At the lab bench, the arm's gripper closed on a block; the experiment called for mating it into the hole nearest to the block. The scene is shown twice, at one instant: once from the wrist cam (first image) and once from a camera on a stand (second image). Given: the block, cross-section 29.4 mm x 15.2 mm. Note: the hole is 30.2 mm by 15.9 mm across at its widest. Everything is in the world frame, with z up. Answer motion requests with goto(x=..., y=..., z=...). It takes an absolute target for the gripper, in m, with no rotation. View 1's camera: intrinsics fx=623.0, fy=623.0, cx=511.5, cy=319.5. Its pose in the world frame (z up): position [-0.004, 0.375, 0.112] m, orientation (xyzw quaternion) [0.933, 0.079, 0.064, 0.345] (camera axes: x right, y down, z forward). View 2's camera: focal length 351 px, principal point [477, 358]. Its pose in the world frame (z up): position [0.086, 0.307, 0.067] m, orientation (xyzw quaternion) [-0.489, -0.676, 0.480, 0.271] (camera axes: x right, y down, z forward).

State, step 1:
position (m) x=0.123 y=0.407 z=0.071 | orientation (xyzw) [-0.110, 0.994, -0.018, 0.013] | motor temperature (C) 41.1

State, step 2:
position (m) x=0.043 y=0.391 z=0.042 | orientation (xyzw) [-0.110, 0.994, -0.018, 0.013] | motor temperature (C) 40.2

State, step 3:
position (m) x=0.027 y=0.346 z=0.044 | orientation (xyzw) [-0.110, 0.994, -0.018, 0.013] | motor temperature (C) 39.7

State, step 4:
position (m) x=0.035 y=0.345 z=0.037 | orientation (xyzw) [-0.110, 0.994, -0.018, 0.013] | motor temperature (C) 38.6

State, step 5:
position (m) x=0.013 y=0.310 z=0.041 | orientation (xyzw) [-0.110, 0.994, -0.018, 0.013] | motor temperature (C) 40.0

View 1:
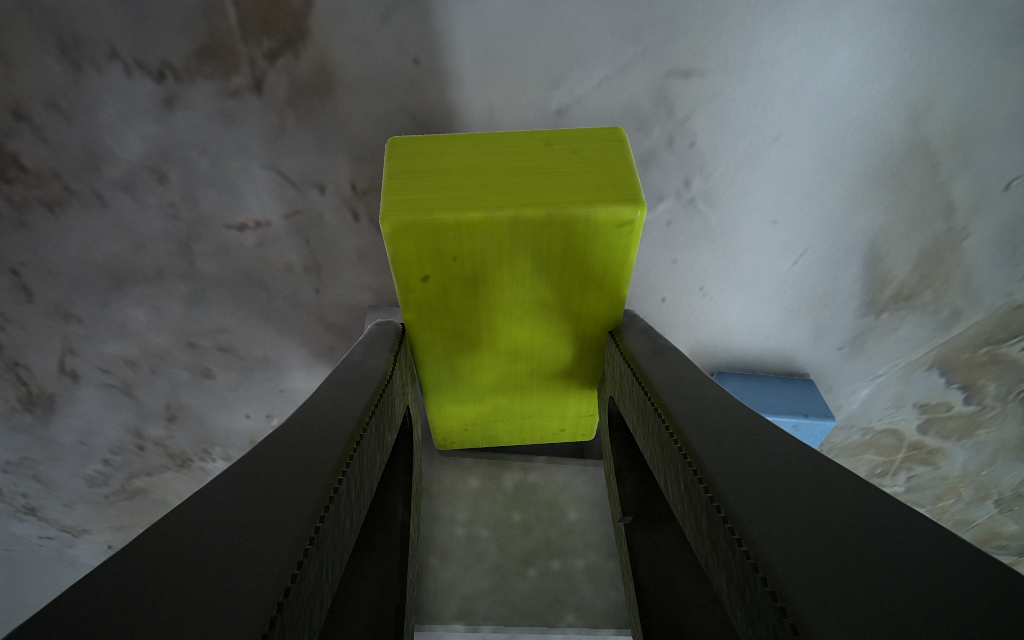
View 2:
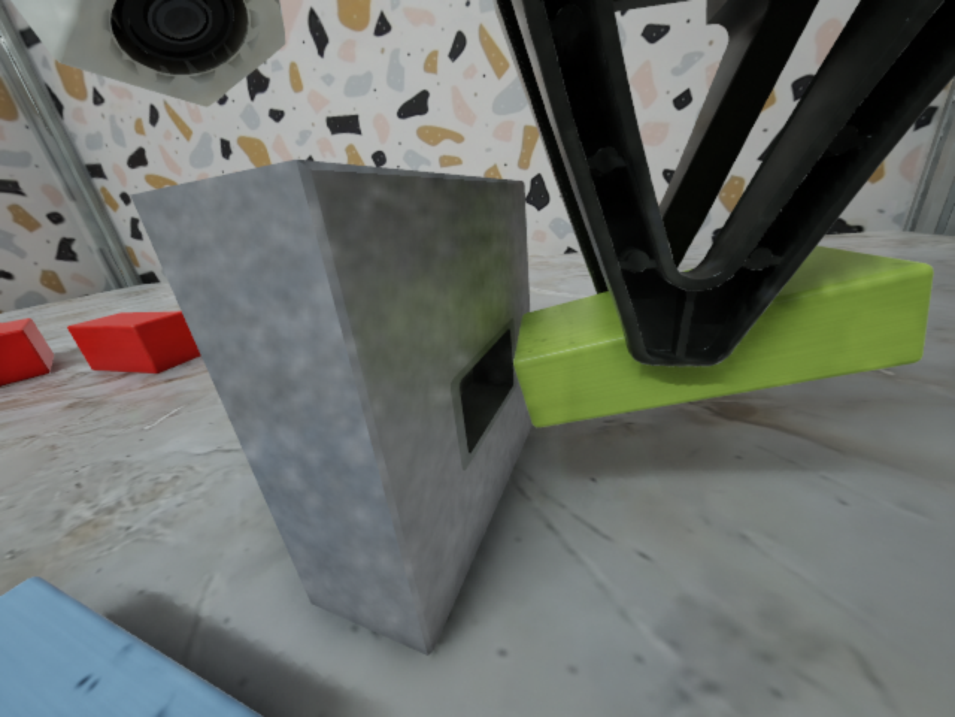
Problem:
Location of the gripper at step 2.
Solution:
x=0.043 y=0.391 z=0.042
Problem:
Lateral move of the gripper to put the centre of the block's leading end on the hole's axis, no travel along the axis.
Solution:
goto(x=0.018, y=0.310, z=0.038)
